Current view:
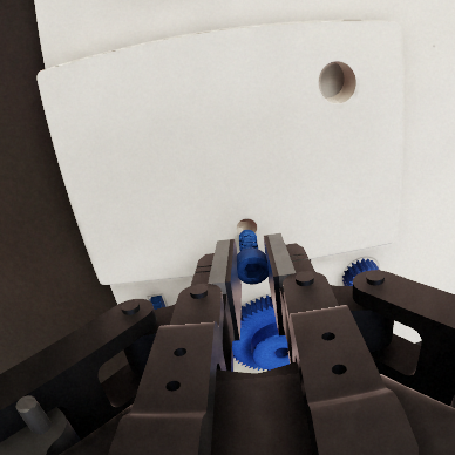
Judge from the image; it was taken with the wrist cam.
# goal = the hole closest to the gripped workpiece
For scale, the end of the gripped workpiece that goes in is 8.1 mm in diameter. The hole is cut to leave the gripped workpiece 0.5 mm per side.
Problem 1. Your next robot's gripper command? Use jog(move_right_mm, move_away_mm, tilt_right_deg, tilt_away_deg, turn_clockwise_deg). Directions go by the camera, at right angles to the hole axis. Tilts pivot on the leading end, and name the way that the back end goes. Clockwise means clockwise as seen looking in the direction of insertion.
jog(0.4, -3.8, 1, 4, 0)
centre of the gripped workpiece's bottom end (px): [247, 237]
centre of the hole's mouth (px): [246, 228]
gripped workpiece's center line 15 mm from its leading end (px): [250, 254]
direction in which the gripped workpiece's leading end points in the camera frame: [-0.03, -0.33, 0.94]
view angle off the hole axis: 30°
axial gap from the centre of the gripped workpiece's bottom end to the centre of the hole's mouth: 1.5 mm
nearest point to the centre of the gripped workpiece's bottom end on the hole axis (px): [247, 229]
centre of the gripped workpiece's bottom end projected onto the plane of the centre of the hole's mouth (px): [247, 235]
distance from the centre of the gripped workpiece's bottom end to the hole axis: 3.8 mm
